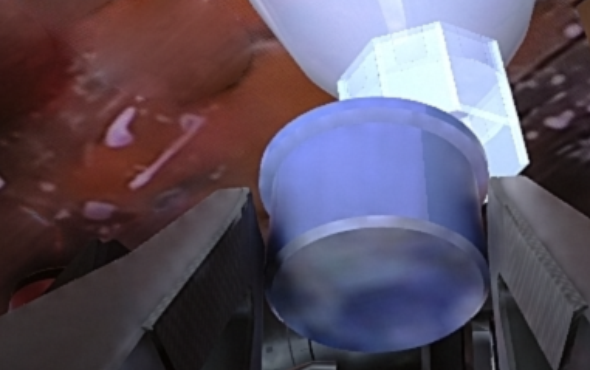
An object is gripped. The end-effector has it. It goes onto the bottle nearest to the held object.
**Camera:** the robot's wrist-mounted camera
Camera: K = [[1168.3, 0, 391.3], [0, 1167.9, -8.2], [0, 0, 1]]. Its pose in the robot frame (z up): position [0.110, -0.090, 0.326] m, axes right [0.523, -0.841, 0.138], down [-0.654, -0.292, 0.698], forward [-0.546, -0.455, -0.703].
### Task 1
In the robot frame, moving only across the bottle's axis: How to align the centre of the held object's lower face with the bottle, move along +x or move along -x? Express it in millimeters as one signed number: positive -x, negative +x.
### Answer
-3

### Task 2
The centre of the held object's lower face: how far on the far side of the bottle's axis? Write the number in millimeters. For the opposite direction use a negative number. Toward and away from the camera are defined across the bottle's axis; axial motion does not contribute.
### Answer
-4

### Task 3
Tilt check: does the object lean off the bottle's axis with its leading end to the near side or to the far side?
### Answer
far side

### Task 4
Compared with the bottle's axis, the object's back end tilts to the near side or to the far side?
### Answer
near side

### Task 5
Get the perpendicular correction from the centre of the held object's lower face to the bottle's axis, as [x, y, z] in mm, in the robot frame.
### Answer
[3.1, -10.1, 0.0]

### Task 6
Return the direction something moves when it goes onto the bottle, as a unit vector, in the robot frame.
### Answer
[0.00, 0.00, -1.00]

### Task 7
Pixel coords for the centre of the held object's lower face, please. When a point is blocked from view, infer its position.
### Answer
[374, 176]

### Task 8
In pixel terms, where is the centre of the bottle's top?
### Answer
[440, 163]

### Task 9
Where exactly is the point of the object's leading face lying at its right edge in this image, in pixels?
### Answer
[487, 163]

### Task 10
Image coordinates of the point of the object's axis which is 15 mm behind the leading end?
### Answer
[376, 262]

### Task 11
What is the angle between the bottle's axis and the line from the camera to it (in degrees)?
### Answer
54

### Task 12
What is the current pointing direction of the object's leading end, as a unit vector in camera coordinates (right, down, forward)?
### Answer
[-0.03, -0.65, 0.76]

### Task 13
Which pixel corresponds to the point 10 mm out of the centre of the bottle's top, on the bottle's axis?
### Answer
[451, 219]

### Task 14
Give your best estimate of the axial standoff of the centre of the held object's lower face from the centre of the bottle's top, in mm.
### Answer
3

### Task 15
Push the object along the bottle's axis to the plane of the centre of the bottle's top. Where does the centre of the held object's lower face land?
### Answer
[371, 160]

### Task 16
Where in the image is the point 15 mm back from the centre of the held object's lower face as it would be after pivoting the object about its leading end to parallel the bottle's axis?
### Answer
[388, 265]
